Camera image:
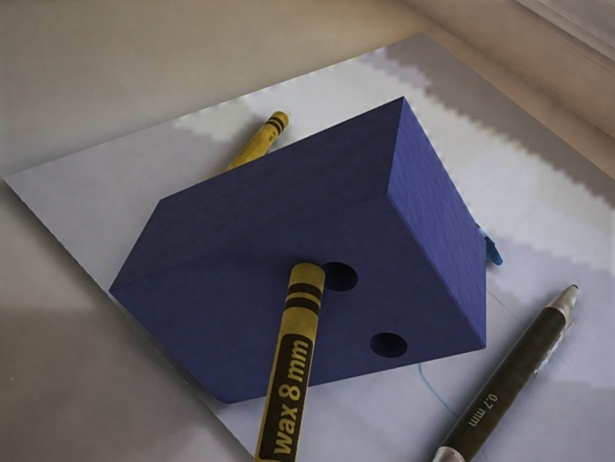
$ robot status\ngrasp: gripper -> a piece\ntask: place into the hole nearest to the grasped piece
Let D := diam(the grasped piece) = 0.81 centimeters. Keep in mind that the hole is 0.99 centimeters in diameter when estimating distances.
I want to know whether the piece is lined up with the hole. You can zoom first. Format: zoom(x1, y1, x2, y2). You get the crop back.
zoom(220, 200, 410, 390)
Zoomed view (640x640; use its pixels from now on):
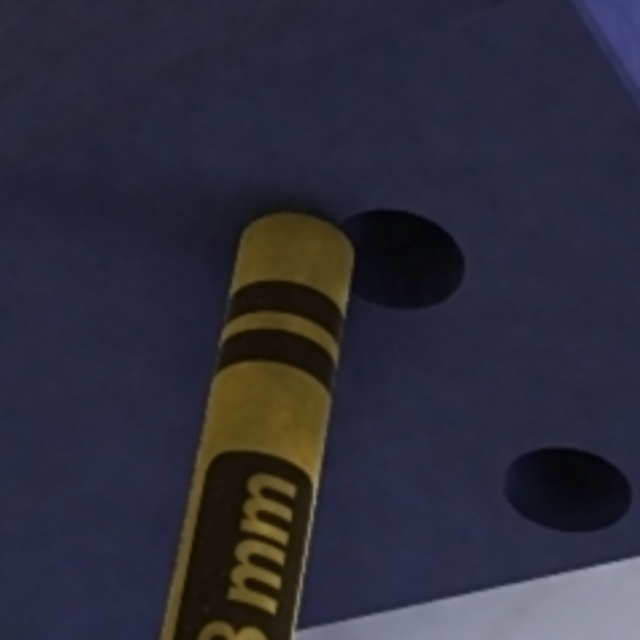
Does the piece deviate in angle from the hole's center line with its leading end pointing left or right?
left
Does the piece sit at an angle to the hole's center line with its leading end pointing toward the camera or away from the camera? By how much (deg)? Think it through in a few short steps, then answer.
If it were straight, the piece would be seen about 46° from end-on
It's seen about 53° from end-on
Its back end leans 53 - 46 = 7° away from the camera, so its leading end points toward the camera
Final answer: toward, 7°
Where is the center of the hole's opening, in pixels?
(395, 260)
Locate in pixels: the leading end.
(298, 245)
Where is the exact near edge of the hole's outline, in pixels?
(408, 212)
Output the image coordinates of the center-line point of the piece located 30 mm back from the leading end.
(229, 625)
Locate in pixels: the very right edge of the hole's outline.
(463, 277)
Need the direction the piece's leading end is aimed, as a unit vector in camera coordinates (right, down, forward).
[0.14, -0.75, 0.64]
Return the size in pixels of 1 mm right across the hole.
14.1
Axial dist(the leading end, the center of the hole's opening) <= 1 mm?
yes
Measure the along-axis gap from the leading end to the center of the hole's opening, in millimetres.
0.7 mm
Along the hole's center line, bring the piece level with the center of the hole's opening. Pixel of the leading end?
(300, 238)
